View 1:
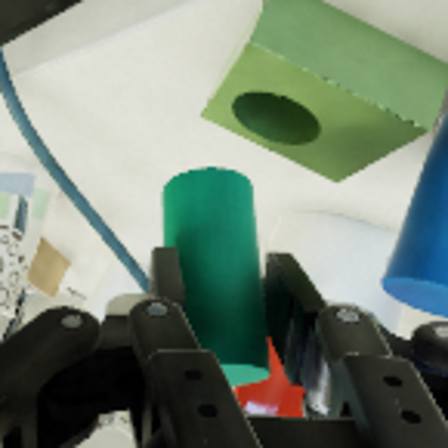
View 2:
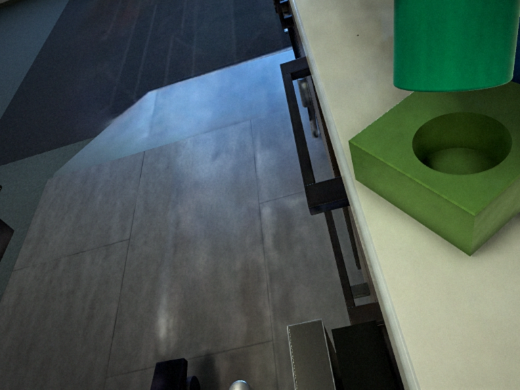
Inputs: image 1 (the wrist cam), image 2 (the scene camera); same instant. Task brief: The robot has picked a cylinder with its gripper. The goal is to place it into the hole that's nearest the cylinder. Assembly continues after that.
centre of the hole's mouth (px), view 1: [274, 119]
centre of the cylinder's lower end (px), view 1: [206, 190]
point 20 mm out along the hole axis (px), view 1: [252, 170]
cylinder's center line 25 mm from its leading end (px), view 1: [210, 260]
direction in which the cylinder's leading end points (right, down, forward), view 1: [0.02, -0.90, 0.43]
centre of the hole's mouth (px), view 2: [460, 141]
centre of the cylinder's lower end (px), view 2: [449, 82]
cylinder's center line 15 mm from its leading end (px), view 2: [453, 23]
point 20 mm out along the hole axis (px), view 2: [463, 93]
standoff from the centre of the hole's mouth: 32.0 mm
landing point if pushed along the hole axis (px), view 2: [446, 163]
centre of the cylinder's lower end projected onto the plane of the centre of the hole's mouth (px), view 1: [243, 109]
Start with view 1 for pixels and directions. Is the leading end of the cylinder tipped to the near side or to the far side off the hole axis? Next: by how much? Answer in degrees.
12° to the far side
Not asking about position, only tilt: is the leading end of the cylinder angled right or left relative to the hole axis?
left
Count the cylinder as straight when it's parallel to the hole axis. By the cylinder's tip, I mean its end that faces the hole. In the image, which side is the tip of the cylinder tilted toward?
Left
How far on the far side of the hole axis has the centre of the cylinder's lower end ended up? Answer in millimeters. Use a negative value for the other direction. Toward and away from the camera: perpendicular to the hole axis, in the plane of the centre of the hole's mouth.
1.5
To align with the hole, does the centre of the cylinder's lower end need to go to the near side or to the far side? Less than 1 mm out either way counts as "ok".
near side
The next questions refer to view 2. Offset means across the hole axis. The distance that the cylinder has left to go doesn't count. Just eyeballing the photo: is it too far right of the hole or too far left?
It's too far left.
